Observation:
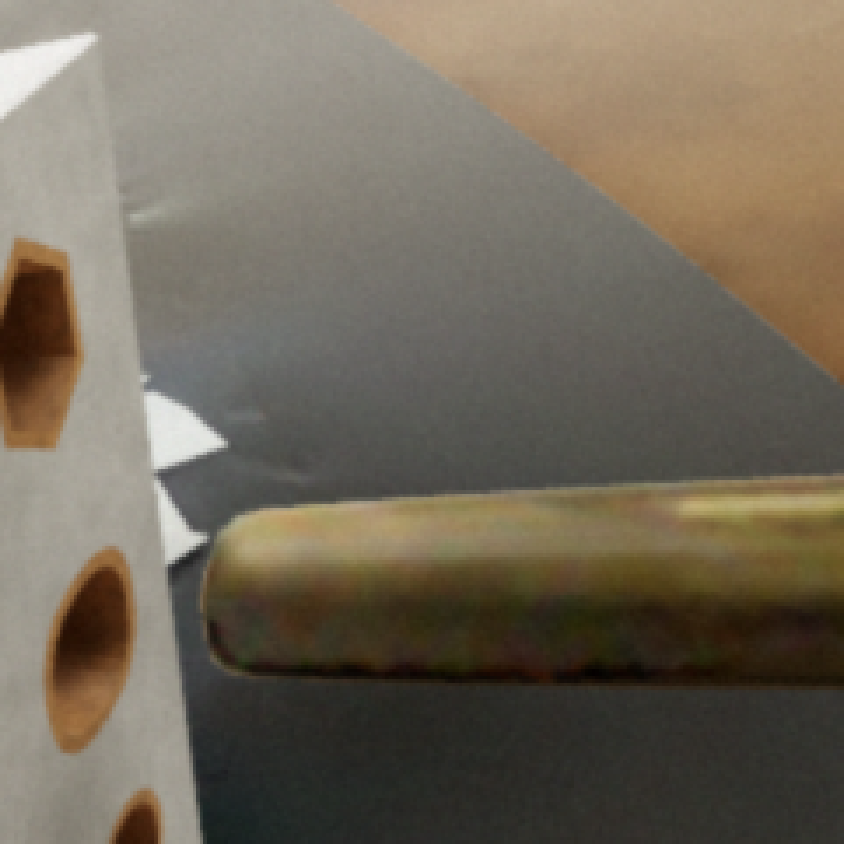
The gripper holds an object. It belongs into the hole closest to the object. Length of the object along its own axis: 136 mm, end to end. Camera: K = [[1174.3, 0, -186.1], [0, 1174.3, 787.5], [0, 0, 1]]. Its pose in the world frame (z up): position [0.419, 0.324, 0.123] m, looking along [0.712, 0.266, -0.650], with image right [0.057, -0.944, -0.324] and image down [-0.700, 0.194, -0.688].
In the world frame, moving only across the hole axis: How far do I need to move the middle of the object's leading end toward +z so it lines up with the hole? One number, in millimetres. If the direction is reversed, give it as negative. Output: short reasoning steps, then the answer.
Move toward the bottom of the picture ≈ 5.0 mm, along [-0.58, 0.32, -0.75]
Move further from the camera ≈ 0.7 mm, along [0.66, -0.36, -0.66]
z: 5.0 × -0.75 + 0.7 × -0.66 = -4.2 mm
Answer: -4.2

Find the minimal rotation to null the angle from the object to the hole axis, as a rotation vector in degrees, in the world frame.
[0, 0, -9]

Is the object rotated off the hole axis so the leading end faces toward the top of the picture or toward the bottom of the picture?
Down

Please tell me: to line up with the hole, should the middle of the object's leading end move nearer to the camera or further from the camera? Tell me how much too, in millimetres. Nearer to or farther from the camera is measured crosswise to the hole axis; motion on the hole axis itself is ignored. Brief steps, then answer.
Leading end at x=210, y=595, hole at x=92, y=650
Gap along the axis ≈ 8.9 mm
Pushed straight in, it lands at x=97, y=586
Its miss has a component of 3.5 px nearer to the camera
Scale that way ≈ 5.15 px/mm
Offset = 3.5 / 5.15 = 0.7 mm
Answer: 0.7 mm further

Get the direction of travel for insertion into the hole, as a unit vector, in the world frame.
[0.48, 0.87, 0.00]

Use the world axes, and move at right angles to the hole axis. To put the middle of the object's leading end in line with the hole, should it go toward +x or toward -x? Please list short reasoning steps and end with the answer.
Move toward the bottom of the picture ≈ 5.0 mm, along [-0.58, 0.32, -0.75]
Move further from the camera ≈ 0.7 mm, along [0.66, -0.36, -0.66]
x: 5.0 × -0.58 + 0.7 × 0.66 = -2.4 mm
Answer: -x

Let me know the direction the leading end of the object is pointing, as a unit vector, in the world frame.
[0.34, 0.94, 0.01]

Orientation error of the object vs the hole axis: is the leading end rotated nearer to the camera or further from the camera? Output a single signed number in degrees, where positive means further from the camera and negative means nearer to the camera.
-7

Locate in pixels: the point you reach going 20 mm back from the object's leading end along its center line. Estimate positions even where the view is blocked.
x=527, y=588

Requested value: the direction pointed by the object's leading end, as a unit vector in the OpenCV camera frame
[-0.87, -0.06, 0.48]

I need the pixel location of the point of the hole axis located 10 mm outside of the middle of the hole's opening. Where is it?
x=218, y=664

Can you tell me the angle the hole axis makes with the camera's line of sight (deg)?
67

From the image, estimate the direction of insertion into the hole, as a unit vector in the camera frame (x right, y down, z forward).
[-0.80, -0.17, 0.58]

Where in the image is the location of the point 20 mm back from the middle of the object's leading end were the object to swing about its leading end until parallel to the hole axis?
x=521, y=618
